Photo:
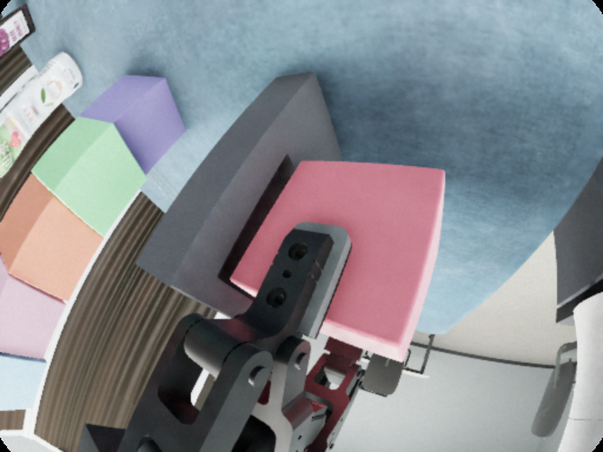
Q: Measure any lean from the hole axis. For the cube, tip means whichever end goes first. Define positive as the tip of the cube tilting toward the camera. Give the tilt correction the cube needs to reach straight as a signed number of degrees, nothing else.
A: 4

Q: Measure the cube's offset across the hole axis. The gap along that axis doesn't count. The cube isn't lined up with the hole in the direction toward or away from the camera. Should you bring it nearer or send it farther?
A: Nearer

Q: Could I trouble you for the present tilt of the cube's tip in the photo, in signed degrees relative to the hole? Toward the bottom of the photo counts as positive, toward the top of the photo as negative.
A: -2°
